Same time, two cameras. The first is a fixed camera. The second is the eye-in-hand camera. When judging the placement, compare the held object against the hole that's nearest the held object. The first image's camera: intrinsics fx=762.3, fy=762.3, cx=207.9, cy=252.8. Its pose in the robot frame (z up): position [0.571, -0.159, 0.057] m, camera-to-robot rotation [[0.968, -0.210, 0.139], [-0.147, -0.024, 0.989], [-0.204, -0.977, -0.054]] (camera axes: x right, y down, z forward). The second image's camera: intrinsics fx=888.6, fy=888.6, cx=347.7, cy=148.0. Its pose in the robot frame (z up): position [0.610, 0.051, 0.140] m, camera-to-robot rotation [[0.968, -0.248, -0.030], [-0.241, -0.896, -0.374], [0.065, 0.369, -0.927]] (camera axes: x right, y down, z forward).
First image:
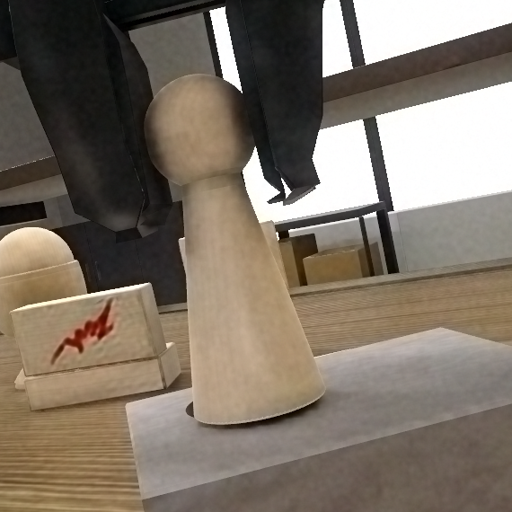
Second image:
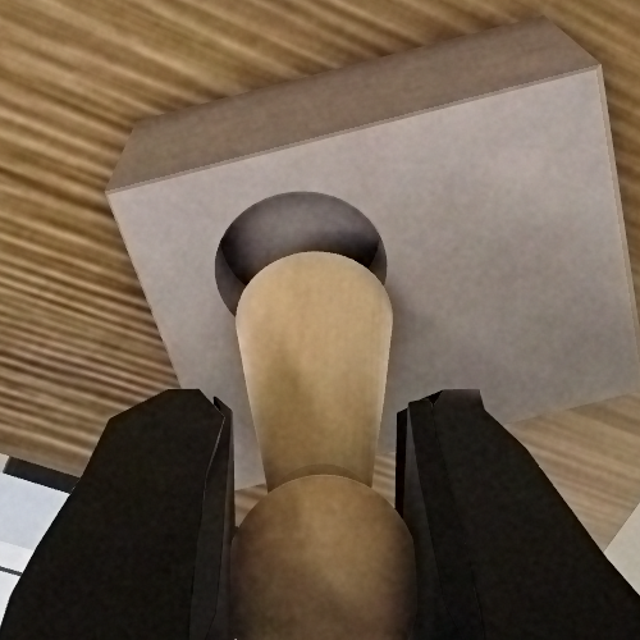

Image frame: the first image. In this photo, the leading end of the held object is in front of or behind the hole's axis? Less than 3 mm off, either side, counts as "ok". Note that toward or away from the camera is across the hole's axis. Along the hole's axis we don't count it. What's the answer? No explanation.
in front
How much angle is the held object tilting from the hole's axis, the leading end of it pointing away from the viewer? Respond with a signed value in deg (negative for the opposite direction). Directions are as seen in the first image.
-1
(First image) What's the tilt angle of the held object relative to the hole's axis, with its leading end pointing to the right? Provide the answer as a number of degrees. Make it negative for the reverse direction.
1
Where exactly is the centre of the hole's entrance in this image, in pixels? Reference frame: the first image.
(252, 396)
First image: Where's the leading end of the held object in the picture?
(259, 402)
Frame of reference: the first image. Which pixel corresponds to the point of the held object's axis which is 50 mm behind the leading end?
(200, 132)
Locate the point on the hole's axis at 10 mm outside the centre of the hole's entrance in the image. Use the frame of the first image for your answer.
(241, 346)
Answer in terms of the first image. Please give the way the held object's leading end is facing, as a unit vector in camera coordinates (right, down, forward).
[0.22, 0.98, 0.04]
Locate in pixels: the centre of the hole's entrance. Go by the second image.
(301, 269)
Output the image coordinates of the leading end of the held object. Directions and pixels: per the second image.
(314, 320)
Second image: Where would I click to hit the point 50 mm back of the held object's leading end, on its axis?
(322, 578)
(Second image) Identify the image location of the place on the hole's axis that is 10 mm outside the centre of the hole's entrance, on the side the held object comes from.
(302, 304)
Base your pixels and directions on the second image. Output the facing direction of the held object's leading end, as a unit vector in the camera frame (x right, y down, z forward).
[-0.05, -0.36, 0.93]
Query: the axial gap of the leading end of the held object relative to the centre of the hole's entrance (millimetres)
0.8 mm
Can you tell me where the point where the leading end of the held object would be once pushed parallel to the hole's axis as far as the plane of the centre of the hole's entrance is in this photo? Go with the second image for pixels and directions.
(314, 317)
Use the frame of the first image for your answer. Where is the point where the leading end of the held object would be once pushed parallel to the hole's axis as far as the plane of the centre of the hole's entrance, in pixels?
(260, 406)
